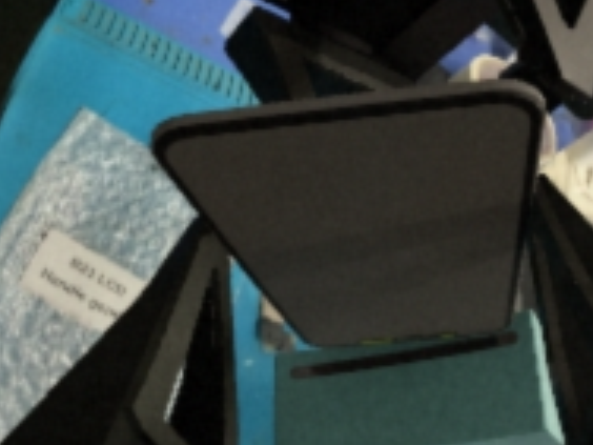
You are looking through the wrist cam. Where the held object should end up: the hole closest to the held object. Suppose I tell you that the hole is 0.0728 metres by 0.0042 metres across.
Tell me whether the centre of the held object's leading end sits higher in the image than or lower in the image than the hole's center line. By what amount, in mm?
4.3 mm higher
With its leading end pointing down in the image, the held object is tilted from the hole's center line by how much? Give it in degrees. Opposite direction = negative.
-3
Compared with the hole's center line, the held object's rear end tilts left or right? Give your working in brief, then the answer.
Leading end at (408, 338)
50 mm back along its center line: (393, 291)
If it were straight, that would be at (349, 286)
The difference has a component of 42.0 px right
At about 3.28 px/mm, that's 42.0 / 3.28 = 12.8 mm
Its rear end leans asin(12.8 / 50) = 15° that way, so its leading end points left
=> Right
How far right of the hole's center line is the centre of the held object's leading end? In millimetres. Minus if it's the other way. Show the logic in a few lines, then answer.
Leading end at (408, 338), hole at (398, 358)
Gap along the axis ≈ 7.9 mm
Pushed straight in, it lands at (416, 344)
Its miss has a component of 18.2 px right
Scale that way ≈ 2.65 px/mm
Offset = 18.2 / 2.65 = 6.9 mm
=> +6.9
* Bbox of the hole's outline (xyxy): [307, 335, 497, 377]
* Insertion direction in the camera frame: [0.37, 0.53, 0.76]
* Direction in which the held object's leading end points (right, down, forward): [0.12, 0.52, 0.84]
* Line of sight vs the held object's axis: 16°
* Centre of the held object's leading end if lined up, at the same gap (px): (390, 352)
